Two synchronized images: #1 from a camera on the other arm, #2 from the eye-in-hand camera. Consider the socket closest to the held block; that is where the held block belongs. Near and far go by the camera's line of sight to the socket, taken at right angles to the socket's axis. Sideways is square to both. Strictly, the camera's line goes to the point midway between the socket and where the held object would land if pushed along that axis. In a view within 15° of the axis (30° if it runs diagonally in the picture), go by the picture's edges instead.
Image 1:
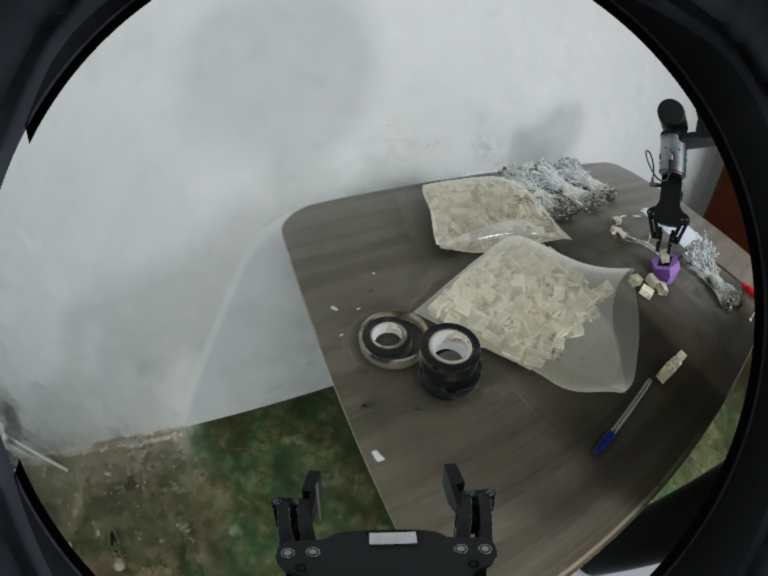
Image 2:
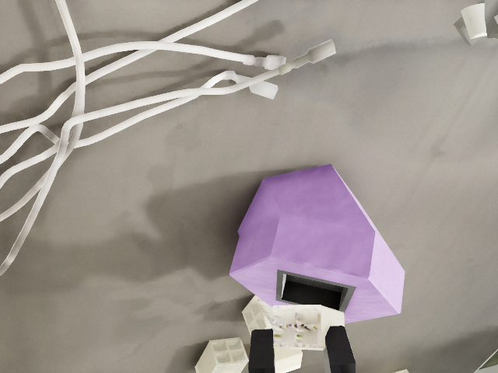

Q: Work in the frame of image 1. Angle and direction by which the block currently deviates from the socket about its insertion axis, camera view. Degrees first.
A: 25° counterclockwise
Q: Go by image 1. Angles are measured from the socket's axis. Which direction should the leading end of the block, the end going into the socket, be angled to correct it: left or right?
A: right
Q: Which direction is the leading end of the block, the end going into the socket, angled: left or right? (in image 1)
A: left
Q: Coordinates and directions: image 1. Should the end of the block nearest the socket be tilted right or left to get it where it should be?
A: right
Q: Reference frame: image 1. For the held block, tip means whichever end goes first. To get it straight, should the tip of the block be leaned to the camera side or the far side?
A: Lean it 14° to the camera side.
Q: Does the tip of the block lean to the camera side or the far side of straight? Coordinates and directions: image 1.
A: It leans to the far side, by 14°.
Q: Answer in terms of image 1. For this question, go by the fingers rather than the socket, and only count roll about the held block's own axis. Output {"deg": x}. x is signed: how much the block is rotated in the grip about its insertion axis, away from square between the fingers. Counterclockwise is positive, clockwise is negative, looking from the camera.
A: {"deg": 26}
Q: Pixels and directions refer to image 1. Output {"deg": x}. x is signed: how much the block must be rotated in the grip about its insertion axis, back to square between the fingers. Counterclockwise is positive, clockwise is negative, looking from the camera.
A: {"deg": -26}
